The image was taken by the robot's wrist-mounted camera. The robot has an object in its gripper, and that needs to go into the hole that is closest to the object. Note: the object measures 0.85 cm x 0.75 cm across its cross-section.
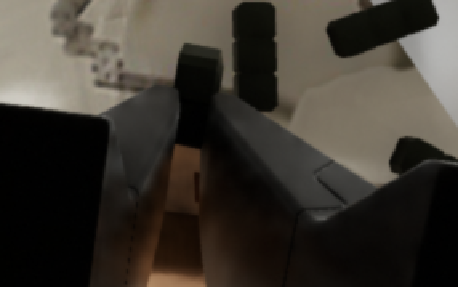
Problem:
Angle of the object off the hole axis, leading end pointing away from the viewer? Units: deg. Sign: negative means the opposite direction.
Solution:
0
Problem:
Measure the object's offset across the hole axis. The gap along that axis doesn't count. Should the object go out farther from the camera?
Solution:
No
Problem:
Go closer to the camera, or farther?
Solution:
Closer.
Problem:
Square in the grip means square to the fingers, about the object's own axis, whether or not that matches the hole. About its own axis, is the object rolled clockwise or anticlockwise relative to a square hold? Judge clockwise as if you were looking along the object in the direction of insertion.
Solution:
Clockwise
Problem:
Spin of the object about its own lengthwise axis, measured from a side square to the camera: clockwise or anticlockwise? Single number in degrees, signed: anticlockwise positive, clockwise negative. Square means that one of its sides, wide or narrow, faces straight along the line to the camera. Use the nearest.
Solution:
-4
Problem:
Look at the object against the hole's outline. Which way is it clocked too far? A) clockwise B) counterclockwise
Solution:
A
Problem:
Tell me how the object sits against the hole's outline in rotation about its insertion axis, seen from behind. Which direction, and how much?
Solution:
Clockwise, 8 degrees
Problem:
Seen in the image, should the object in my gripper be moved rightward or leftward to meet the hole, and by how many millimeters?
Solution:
Rightward, 6.8 mm
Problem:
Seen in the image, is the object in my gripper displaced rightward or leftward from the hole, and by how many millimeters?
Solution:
Leftward, 6.8 mm
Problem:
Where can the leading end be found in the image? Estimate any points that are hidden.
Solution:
[189, 139]
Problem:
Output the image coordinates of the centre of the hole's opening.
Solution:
[221, 190]
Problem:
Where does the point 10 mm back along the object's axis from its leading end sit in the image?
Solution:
[198, 84]
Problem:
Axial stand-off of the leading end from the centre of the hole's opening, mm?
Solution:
7.2 mm
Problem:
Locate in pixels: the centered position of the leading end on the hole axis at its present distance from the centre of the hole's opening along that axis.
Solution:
[228, 150]
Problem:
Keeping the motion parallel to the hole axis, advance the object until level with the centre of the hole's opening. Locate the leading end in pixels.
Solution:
[183, 177]
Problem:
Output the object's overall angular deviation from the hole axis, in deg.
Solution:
0
